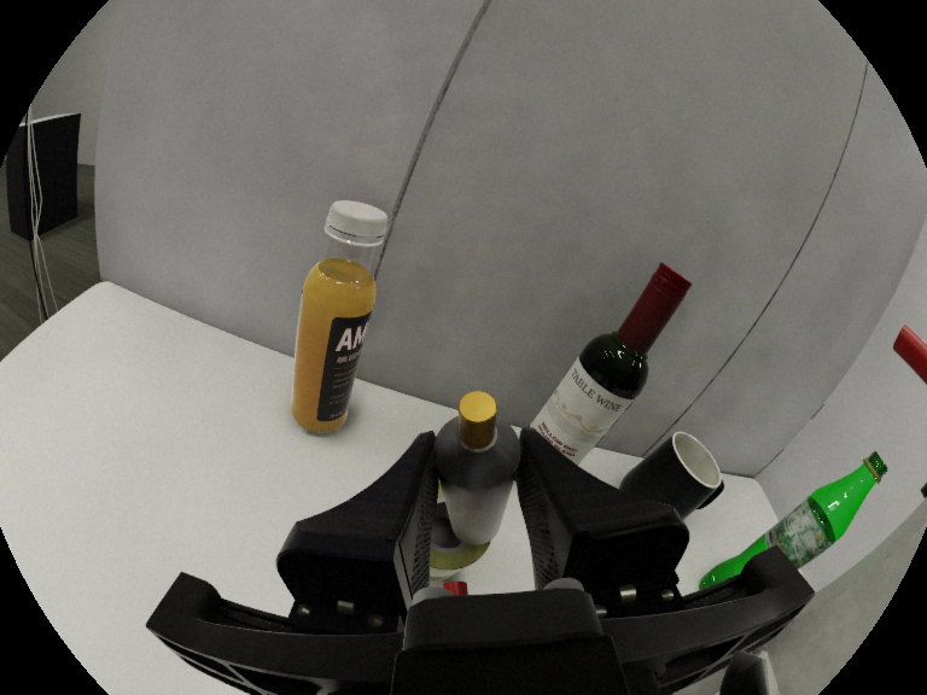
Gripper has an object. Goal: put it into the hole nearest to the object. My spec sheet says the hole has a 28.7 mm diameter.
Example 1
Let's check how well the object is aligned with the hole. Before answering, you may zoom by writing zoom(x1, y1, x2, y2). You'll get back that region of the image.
zoom(350, 370, 600, 620)
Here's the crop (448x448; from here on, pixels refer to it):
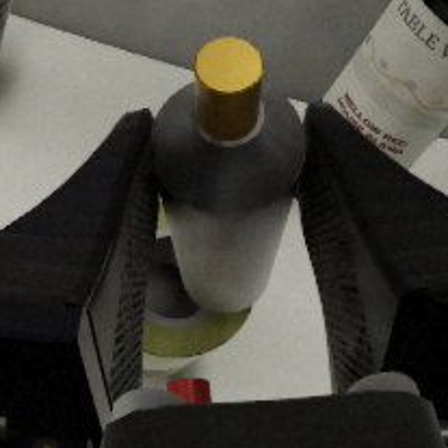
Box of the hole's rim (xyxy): [130, 235, 218, 319]
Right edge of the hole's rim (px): (218, 278)
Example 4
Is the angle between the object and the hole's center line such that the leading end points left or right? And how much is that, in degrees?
12° right
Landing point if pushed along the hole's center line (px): (222, 275)
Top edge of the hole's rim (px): (175, 235)
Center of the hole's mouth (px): (175, 276)
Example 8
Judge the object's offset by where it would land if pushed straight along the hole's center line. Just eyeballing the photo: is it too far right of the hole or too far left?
It's too far right.
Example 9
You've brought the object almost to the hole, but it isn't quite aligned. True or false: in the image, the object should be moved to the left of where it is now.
True
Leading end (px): (225, 271)
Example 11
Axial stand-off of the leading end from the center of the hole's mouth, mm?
Unclear at this size: roughly 0 to 20 mm. A closer look would settle it.
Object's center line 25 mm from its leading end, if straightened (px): (244, 252)
